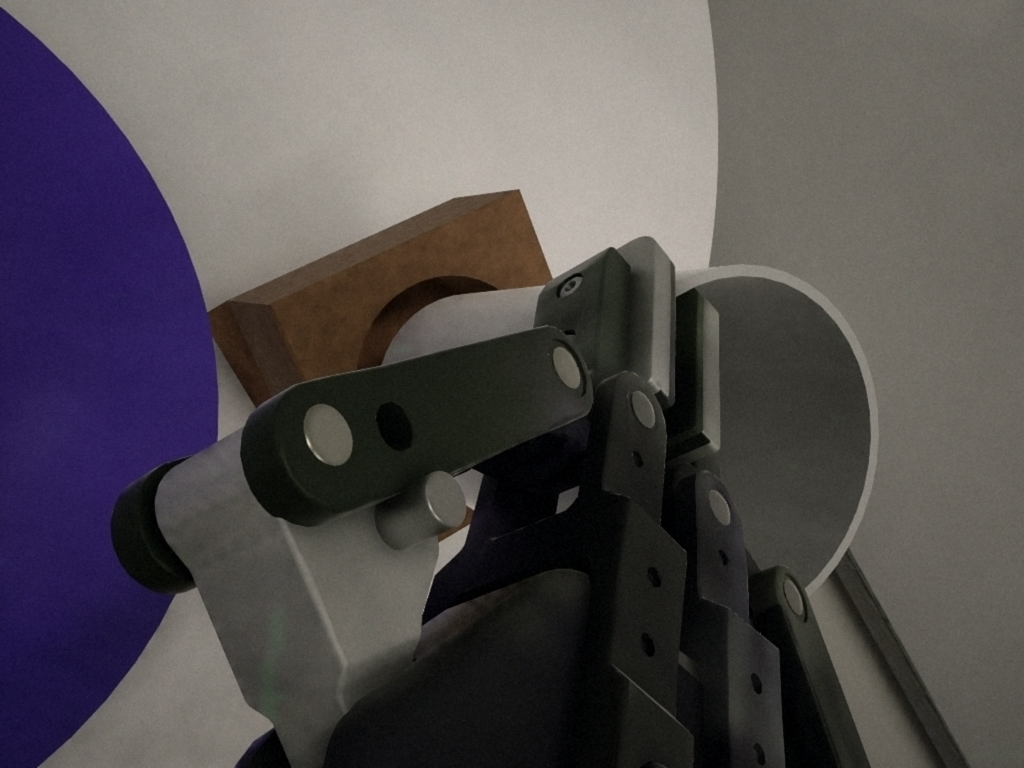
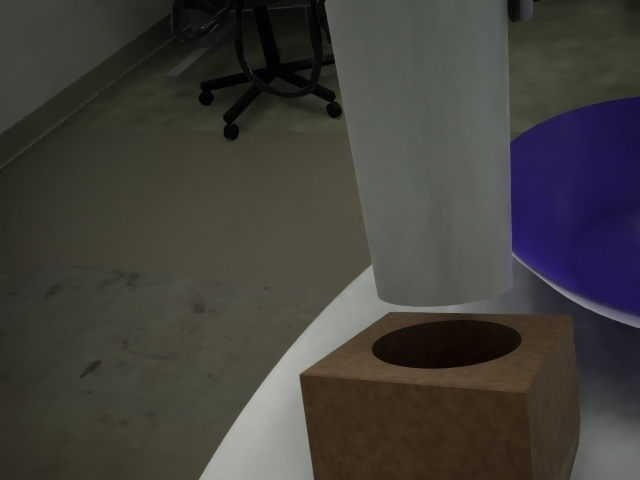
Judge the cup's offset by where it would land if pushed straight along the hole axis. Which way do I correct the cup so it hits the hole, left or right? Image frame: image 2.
left
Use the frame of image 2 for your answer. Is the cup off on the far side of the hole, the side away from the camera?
Yes
